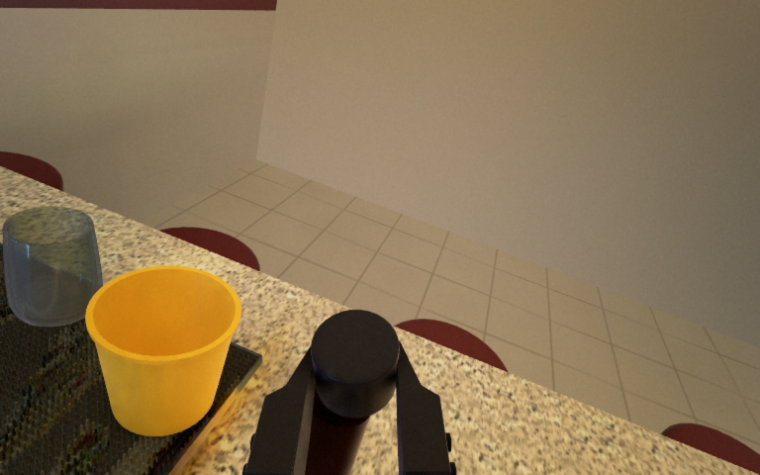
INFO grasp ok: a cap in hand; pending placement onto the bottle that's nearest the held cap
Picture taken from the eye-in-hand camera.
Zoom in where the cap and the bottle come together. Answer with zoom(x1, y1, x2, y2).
zoom(270, 290, 440, 460)
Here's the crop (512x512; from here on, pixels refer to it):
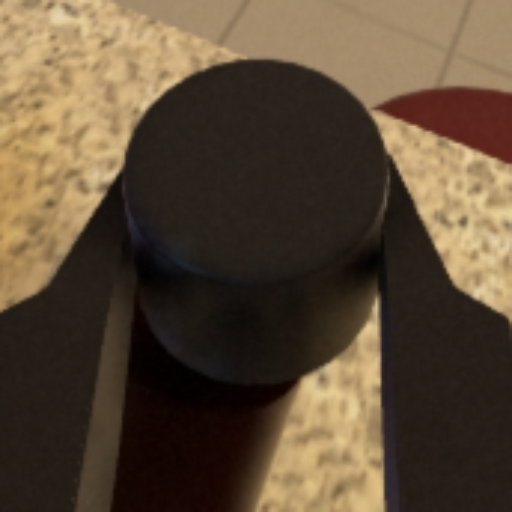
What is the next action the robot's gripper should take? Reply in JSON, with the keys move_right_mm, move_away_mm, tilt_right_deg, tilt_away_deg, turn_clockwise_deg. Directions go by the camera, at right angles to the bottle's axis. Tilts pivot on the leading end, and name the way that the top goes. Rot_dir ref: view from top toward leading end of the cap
{"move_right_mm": -4.0, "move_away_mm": -0.9, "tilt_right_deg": 11, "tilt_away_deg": 15, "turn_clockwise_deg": 0}
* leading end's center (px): x=259, y=267
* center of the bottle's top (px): x=210, y=317
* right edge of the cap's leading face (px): x=377, y=296
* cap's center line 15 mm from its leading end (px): x=257, y=202
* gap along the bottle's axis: 10.4 mm
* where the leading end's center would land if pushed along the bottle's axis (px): x=240, y=322
